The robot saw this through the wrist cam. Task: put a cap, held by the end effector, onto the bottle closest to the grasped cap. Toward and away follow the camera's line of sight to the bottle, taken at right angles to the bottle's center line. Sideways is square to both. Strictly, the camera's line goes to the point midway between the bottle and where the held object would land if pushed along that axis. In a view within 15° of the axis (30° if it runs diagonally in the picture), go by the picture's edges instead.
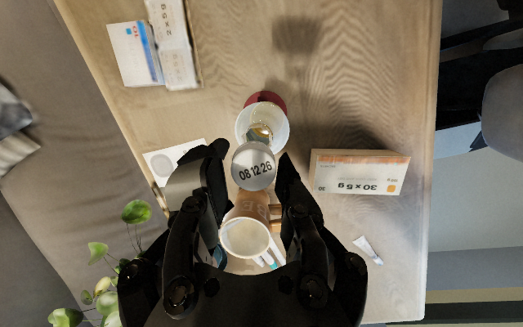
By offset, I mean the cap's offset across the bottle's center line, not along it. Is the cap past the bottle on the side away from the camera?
Yes
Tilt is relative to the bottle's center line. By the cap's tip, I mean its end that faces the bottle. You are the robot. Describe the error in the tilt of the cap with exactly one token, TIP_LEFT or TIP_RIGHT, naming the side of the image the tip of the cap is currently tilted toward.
TIP_LEFT
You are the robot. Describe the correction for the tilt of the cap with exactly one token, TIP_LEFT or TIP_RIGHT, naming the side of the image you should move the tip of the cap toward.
TIP_RIGHT
